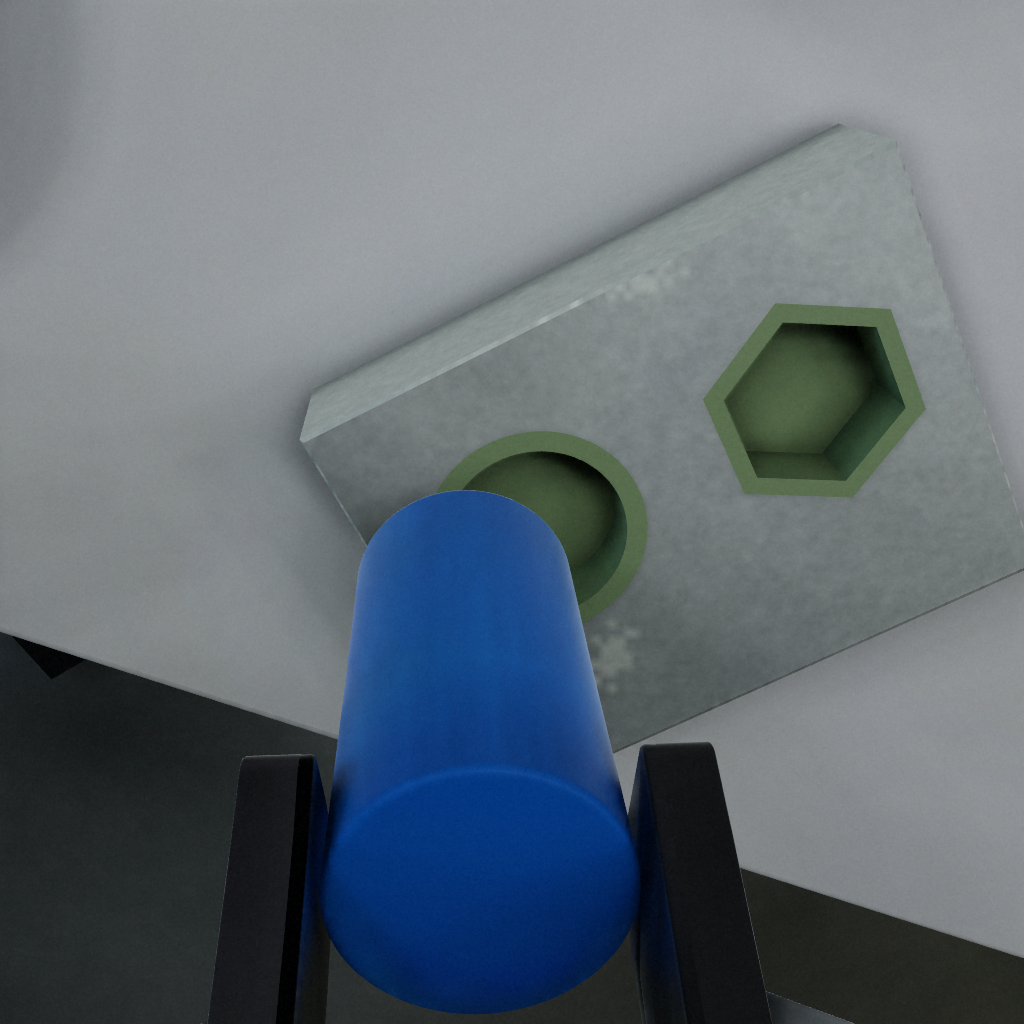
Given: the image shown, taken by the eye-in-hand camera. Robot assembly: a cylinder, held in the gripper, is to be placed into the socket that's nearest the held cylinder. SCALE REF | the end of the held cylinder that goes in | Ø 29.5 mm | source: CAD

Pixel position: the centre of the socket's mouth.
[536, 536]
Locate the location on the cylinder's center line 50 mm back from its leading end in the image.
[474, 827]
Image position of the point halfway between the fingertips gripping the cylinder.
[475, 795]
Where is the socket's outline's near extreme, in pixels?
[525, 452]
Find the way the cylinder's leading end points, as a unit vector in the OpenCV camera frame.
[-0.06, -0.42, 0.91]
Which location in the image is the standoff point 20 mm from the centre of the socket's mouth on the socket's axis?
[549, 593]
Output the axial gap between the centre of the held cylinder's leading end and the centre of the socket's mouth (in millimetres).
30 mm
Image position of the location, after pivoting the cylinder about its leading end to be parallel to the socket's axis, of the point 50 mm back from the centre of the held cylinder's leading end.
[482, 821]
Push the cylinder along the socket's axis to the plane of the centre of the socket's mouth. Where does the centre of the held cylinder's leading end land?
[457, 500]
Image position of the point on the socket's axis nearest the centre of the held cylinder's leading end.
[556, 626]
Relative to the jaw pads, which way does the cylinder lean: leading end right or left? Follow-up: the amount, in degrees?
0.0°
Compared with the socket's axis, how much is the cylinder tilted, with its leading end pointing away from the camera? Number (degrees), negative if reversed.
-0.8
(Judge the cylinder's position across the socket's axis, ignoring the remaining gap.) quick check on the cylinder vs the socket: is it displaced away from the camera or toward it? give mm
toward the camera, 9 mm
